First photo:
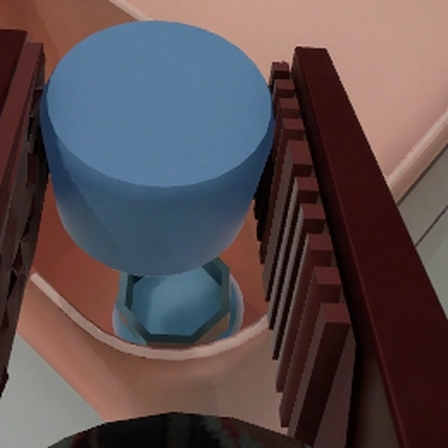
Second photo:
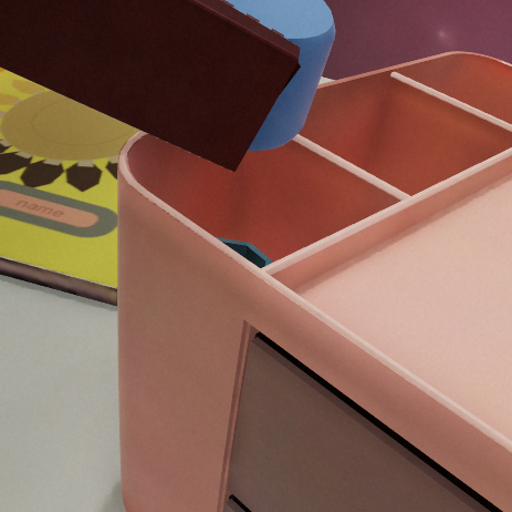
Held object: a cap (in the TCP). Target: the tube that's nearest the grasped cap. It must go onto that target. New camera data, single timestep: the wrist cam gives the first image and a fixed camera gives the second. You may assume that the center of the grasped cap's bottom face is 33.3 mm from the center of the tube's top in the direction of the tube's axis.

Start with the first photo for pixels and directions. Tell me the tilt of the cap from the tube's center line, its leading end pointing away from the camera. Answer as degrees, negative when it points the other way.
-5
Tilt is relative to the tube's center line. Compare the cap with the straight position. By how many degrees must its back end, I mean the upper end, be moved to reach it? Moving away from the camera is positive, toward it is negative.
-5°
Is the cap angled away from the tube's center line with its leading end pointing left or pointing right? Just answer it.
left
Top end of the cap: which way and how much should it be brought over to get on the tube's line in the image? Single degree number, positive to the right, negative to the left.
-9°
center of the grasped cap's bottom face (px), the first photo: [152, 199]
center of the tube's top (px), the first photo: [173, 287]
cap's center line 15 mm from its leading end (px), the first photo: [157, 129]
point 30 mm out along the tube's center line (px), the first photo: [158, 207]
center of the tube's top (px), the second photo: [224, 263]
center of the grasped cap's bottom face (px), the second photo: [232, 110]
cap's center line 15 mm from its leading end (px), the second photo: [248, 31]
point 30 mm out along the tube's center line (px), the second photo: [234, 129]
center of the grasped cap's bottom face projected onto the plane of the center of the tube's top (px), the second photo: [222, 262]
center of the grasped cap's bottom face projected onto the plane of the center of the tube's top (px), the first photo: [170, 290]
